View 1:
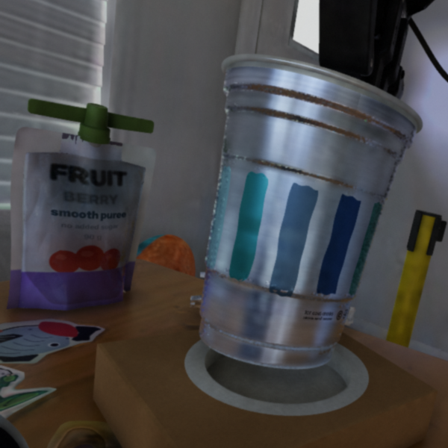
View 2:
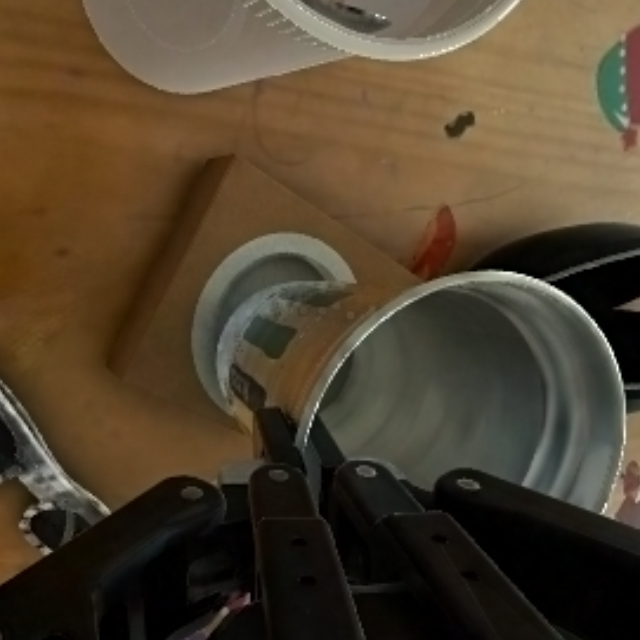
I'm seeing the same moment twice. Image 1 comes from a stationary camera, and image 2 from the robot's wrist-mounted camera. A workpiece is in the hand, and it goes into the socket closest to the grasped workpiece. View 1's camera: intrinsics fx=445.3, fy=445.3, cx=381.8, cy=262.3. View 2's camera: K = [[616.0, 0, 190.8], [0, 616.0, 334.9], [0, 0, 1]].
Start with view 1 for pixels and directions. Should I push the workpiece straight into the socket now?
Not yet. Tilt the workpiece's back end 4° left and 8° towards the camera, pivoting on its leading end. Shift the workpiece 8 mm right and 5 mm towards the camera. Then guide it straight in.
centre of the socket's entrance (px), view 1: [281, 363]
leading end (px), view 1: [267, 344]
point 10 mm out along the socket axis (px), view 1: [284, 344]
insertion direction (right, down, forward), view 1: [-0.21, 0.95, 0.22]
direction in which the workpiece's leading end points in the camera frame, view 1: [-0.25, 0.97, 0.07]
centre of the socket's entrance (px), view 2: [282, 332]
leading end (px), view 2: [286, 356]
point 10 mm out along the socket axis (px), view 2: [294, 335]
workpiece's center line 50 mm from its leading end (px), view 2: [338, 386]
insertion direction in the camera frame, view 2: [-0.37, -0.18, 0.91]
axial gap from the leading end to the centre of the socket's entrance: 7 mm
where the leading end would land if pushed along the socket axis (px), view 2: [279, 353]
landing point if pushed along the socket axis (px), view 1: [265, 356]
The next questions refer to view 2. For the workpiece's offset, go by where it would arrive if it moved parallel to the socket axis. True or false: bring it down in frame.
False
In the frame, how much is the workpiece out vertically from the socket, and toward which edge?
10 mm, toward the bottom edge
